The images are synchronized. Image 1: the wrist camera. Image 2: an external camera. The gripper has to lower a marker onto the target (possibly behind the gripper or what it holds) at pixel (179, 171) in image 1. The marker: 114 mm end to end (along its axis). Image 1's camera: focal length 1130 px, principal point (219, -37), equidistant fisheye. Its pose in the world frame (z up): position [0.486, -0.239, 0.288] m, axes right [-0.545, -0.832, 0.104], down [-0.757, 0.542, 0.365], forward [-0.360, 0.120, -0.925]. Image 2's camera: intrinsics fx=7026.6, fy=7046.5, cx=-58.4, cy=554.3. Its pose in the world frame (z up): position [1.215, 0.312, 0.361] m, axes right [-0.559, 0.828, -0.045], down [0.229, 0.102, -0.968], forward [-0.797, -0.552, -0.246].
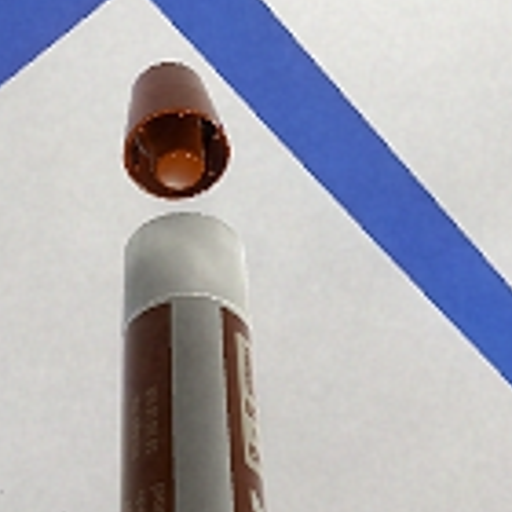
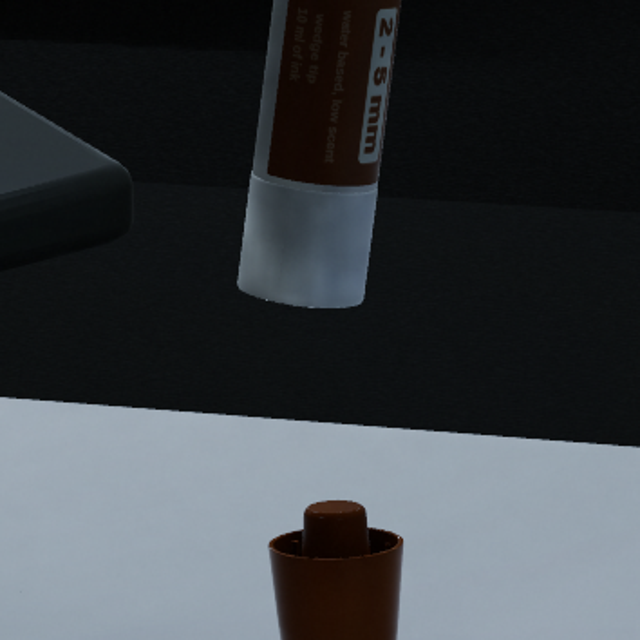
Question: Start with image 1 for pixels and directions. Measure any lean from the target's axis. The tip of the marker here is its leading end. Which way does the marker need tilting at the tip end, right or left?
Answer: Left
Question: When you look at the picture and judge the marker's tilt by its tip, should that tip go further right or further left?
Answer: The tip should go further left.
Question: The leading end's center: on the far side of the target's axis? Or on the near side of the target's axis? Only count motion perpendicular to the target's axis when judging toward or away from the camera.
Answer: near side
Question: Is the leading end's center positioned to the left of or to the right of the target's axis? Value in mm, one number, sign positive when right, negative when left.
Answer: -1.0
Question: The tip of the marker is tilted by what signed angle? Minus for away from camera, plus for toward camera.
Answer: +8°
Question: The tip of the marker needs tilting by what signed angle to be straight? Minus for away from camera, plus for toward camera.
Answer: -8°
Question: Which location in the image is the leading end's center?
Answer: (184, 255)
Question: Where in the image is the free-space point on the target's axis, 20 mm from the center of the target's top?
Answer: (188, 237)
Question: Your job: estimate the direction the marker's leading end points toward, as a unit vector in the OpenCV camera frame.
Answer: [-0.04, -0.50, 0.87]
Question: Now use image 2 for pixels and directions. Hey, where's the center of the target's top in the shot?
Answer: (334, 506)
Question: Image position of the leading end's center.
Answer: (300, 294)
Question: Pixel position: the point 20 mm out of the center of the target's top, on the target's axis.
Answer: (330, 367)
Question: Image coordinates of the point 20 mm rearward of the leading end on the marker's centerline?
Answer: (317, 153)
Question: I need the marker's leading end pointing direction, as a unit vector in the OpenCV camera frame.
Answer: [-0.11, 0.96, 0.24]
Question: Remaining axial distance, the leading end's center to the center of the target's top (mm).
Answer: 31.4 mm
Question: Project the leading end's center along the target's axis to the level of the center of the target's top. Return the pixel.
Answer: (307, 513)
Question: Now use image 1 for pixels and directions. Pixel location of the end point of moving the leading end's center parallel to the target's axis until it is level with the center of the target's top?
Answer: (170, 147)
